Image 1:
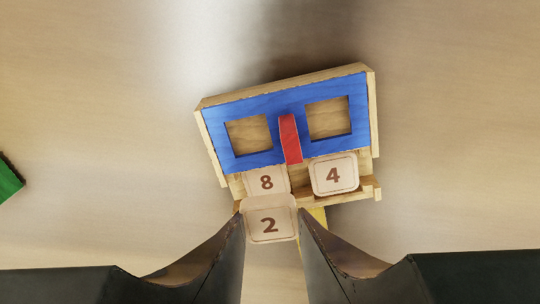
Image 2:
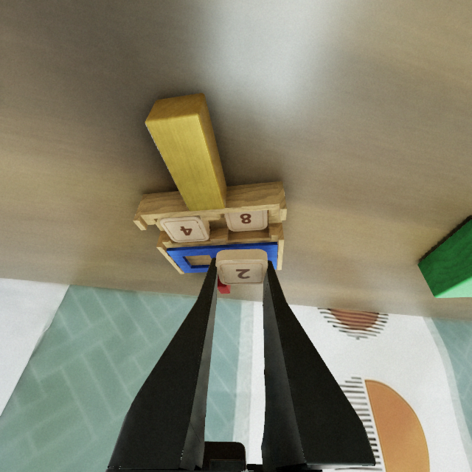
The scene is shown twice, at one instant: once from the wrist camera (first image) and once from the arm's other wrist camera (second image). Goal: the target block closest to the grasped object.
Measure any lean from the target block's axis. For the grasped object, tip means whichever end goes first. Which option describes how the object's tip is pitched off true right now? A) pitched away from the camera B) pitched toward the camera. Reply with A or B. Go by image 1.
B

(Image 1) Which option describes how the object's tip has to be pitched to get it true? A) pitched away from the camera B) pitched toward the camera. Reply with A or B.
A

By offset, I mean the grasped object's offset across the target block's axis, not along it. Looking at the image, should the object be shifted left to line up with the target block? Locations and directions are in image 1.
Yes

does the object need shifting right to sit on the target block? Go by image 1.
no

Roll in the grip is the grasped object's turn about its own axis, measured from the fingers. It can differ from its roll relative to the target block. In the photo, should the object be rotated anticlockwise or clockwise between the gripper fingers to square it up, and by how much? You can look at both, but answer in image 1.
It should be rotated 7° clockwise between the fingers.

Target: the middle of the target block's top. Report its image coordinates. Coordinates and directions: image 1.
(266, 182)

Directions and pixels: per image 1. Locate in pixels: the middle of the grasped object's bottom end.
(270, 213)

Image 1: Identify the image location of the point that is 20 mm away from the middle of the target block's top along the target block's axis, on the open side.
(265, 202)

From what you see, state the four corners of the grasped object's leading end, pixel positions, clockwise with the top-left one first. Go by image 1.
(237, 197), (293, 190), (299, 228), (249, 234)

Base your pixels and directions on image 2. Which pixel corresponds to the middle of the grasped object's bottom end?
(242, 262)

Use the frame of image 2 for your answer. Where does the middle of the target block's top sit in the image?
(246, 219)

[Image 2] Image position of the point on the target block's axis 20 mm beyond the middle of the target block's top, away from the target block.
(246, 244)

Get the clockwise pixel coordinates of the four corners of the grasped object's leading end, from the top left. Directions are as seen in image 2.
(215, 249), (267, 248), (265, 274), (221, 274)

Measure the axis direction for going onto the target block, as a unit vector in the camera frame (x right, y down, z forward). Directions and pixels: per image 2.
[0.02, -0.83, 0.56]

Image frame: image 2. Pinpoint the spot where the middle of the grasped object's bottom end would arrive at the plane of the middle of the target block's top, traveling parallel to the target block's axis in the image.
(242, 220)

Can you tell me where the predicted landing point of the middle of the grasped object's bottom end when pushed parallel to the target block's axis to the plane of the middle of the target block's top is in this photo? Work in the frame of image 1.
(269, 179)
